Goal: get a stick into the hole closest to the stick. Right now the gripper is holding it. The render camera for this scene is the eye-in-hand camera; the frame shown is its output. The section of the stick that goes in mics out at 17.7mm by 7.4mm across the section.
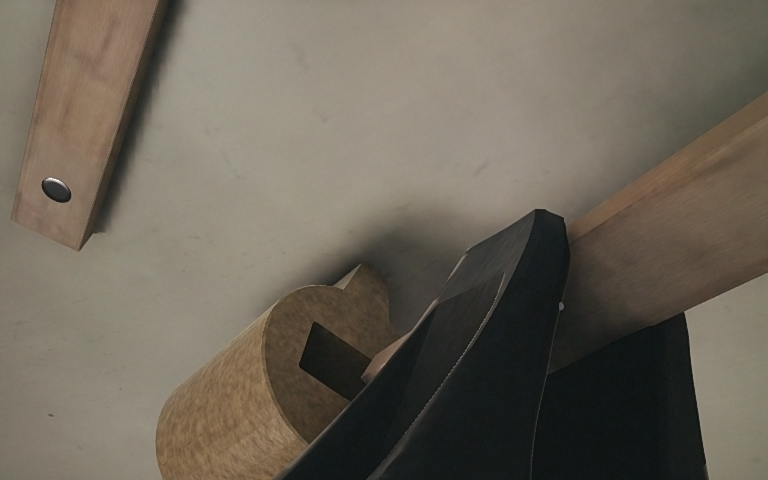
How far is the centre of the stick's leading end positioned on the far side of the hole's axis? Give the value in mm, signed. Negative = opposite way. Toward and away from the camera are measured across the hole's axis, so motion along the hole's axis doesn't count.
4.4
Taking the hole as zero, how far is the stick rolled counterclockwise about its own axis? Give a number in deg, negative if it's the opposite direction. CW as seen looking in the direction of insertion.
-13
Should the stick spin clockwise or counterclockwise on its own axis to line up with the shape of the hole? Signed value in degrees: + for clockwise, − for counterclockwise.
-13
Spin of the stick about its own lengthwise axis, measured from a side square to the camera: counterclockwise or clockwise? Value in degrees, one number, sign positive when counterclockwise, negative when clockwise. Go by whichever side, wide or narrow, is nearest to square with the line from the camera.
24
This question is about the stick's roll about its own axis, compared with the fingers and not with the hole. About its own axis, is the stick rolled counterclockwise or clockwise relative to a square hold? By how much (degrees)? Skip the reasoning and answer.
Clockwise, 13 degrees
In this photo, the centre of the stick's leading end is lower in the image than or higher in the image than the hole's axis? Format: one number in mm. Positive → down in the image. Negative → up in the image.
9.2
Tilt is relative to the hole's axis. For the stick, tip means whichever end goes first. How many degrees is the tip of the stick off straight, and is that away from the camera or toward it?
12°, away from the camera
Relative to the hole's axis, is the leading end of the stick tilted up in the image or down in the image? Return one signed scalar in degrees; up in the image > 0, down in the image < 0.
0
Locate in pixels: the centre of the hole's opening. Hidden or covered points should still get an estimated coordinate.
(349, 372)
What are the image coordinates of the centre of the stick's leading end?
(398, 393)
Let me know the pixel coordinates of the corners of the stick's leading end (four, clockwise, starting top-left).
(375, 354), (436, 408), (421, 434), (359, 378)
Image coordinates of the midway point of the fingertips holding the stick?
(578, 274)
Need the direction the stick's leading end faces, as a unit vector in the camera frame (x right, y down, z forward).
[-0.50, 0.45, 0.74]
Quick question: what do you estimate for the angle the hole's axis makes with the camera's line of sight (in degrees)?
46 degrees
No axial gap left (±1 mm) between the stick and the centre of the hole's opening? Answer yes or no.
No
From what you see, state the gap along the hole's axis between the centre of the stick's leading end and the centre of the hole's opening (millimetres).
4.6 mm
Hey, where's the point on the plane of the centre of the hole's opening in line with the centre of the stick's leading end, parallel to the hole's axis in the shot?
(384, 402)
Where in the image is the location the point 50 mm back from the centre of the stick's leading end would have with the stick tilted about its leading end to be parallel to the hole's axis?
(588, 279)
